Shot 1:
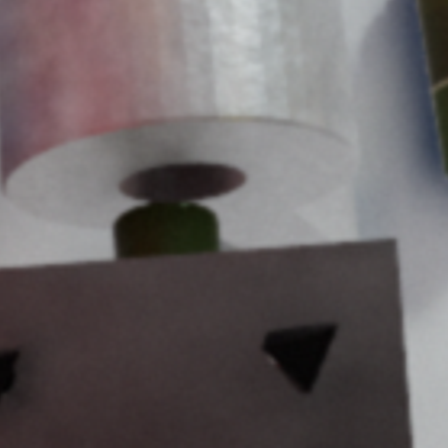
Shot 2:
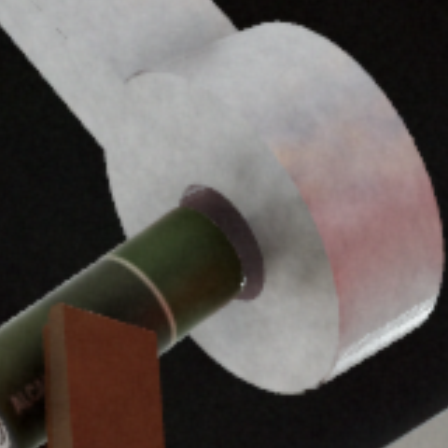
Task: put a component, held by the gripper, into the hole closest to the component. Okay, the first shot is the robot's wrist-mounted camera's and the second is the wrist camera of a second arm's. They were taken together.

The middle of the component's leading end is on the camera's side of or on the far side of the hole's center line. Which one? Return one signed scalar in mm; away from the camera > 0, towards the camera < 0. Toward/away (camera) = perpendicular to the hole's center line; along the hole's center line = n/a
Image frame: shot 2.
-3
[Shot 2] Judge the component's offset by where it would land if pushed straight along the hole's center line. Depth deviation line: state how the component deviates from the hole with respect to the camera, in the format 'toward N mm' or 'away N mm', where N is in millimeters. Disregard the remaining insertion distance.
toward 3 mm
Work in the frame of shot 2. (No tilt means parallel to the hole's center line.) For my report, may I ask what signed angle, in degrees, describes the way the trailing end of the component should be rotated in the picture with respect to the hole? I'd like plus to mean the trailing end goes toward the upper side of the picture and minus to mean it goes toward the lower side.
+6°
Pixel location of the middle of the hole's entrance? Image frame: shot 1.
[182, 183]
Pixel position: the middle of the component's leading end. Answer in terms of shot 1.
[164, 210]
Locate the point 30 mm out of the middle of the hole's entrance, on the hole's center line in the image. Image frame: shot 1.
[201, 404]
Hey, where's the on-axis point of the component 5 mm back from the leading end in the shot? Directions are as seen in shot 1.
[167, 244]
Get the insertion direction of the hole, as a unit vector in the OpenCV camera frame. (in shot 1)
[-0.09, -0.97, 0.24]
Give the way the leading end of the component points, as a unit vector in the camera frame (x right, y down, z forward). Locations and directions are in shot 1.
[-0.10, -0.93, 0.35]
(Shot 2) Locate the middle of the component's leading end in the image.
[214, 247]
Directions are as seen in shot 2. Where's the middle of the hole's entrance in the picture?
[221, 244]
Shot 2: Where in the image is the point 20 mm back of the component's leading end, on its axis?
[126, 310]
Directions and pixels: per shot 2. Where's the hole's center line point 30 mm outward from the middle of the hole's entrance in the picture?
[73, 317]
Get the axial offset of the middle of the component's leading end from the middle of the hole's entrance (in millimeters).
4
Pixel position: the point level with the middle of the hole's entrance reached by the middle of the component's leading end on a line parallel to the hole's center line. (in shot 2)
[230, 239]
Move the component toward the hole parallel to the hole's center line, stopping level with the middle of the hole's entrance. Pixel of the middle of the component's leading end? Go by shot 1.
[162, 185]
